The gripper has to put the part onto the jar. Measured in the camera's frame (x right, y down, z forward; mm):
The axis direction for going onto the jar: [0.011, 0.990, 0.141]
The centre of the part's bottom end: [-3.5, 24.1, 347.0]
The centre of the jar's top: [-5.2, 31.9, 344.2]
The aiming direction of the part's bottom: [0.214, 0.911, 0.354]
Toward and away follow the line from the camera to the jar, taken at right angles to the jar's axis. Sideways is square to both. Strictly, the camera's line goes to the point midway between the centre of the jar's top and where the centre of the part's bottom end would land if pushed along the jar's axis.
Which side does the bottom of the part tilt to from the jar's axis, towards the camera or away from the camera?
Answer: away
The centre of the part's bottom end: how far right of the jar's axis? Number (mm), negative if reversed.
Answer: +2
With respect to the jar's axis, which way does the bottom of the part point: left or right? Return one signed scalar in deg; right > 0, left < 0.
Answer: +12
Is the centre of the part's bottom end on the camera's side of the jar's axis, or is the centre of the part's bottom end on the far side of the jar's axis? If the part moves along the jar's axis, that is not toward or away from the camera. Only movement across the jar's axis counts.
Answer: far side
